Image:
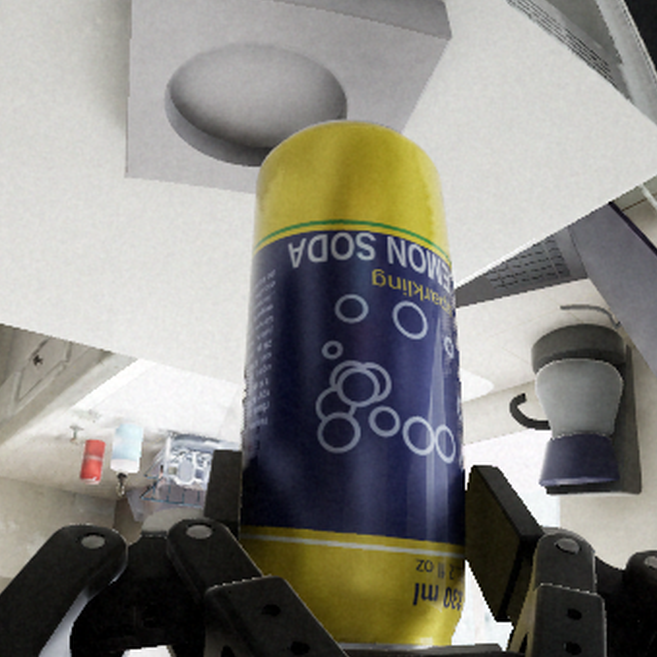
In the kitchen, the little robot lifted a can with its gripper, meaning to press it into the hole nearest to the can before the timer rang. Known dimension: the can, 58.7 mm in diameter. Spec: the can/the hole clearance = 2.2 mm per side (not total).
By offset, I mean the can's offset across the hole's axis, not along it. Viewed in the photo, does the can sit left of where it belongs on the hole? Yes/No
No
